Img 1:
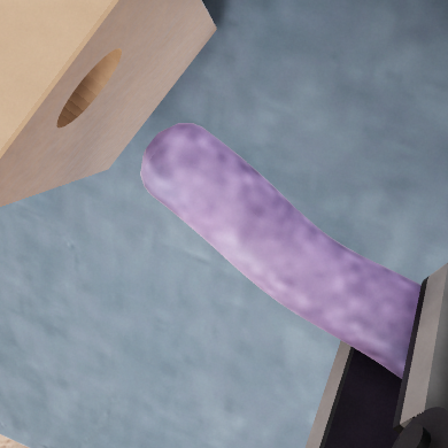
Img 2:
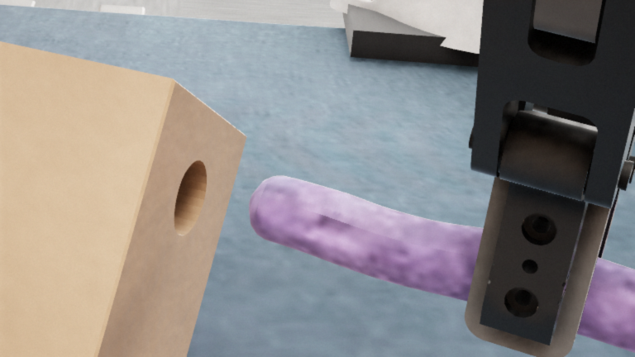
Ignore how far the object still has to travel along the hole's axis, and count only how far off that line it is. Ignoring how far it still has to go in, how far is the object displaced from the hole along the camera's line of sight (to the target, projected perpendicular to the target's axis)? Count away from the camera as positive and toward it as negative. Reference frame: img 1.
-2.9 mm
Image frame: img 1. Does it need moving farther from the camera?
Yes.
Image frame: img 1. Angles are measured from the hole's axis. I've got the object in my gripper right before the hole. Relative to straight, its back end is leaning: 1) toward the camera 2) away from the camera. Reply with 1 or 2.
2
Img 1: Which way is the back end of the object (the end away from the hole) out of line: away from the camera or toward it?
Away from the camera
